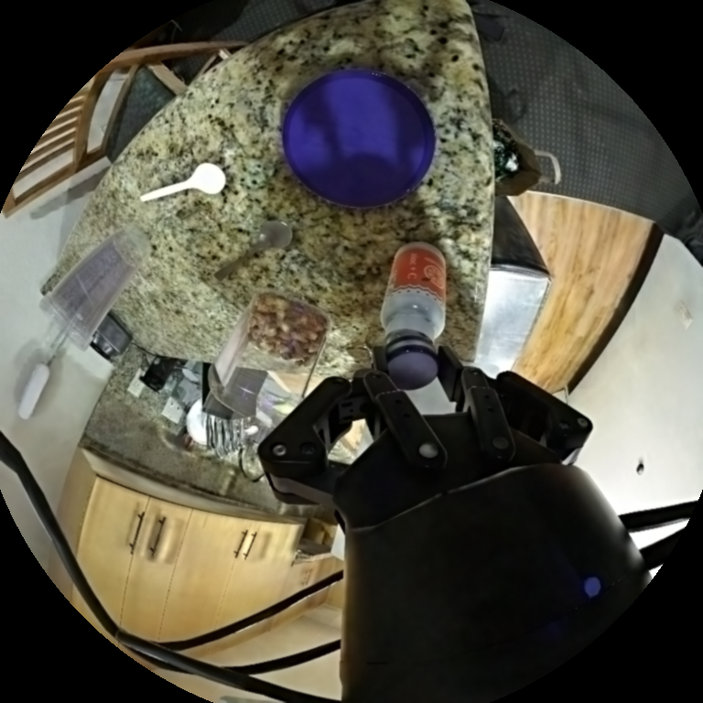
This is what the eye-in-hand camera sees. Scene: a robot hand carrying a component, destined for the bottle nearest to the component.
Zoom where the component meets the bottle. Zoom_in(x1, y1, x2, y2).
zoom_in(350, 300, 450, 400)
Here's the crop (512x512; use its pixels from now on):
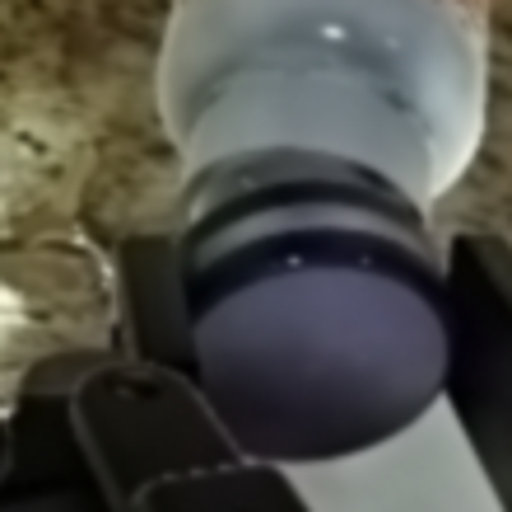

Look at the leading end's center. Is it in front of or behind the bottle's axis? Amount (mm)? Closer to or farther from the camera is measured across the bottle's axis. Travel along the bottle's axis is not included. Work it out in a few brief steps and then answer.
Leading end at [298, 292], bottle at [300, 233]
Gap along the axis ≈ 8.5 mm
Pushed straight on, it lands at [306, 243]
Its miss has a component of 8.8 px away from the viewer
Scale that way ≈ 4.33 px/mm
Offset = 8.8 / 4.33 = 2.0 mm
Final answer: Behind, 2.0 mm

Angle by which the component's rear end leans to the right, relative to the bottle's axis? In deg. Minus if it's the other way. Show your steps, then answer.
Leading end at [298, 292]
10 mm back along its center line: [307, 345]
If it were straight, that would be at [288, 354]
The difference has a component of 17.1 px to the right
At about 7.51 px/mm, that's 17.1 / 7.51 = 2.3 mm
Its rear end leans asin(2.3 / 10) = 13° that way, so its leading end points to the left
Final answer: 13

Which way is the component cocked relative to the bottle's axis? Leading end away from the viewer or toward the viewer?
Away
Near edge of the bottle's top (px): [312, 148]
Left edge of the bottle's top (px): [173, 213]
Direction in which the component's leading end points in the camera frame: [0.04, -0.67, 0.74]
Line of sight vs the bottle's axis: 53°
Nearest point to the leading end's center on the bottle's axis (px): [292, 282]
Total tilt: 18°
